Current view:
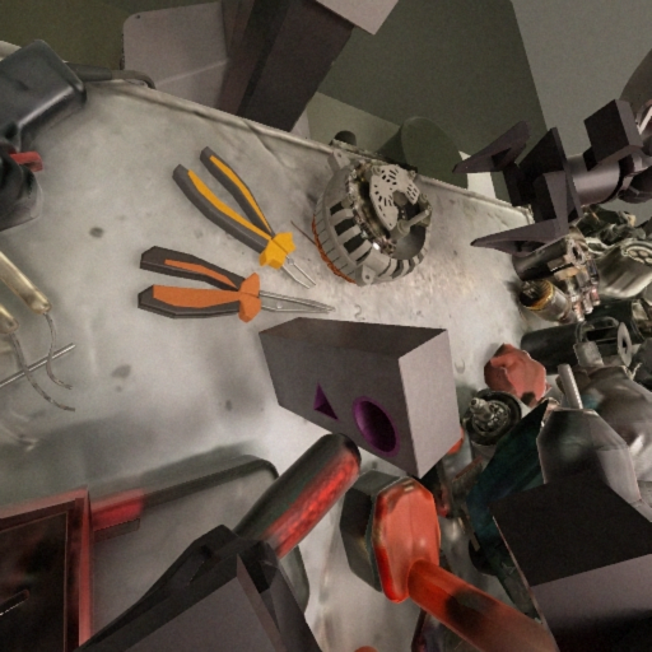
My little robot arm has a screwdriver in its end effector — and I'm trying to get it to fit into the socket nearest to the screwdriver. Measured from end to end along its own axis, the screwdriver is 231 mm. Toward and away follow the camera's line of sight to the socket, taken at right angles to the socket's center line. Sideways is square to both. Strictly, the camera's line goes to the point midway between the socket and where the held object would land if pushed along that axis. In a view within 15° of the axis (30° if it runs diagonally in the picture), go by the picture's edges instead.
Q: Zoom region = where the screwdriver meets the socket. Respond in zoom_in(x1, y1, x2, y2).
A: zoom_in(200, 350, 430, 580)
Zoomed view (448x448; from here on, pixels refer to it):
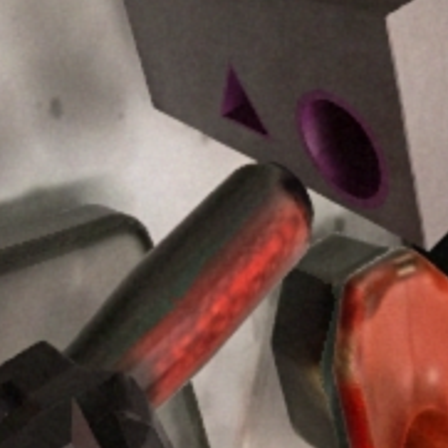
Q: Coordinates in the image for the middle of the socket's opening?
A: (340, 149)
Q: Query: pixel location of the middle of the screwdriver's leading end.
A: (287, 190)
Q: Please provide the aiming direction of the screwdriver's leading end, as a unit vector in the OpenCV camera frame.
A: [0.64, -0.43, 0.64]
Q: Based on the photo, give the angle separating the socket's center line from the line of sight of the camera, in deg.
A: 57
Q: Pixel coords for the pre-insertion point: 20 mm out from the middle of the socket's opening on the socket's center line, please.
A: (294, 182)
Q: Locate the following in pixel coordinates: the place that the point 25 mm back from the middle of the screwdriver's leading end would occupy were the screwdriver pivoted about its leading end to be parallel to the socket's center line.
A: (221, 238)
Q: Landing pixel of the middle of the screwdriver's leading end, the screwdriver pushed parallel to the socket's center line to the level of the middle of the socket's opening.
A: (336, 153)
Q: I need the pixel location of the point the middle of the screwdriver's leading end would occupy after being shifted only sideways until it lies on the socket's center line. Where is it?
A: (290, 185)
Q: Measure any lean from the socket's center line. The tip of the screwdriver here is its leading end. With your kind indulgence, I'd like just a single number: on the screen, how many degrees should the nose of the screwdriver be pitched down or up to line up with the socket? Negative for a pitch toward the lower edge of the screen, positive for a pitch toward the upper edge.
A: -10°
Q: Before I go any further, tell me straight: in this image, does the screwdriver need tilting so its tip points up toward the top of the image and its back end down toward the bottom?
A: No
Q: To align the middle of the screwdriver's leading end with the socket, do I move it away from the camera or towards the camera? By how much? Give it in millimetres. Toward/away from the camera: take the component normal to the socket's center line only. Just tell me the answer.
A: 3.0 mm towards
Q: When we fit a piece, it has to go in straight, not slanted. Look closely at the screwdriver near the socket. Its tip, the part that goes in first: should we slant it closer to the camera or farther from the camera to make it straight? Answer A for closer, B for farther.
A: A
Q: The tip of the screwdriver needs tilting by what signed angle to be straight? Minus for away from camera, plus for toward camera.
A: +2°
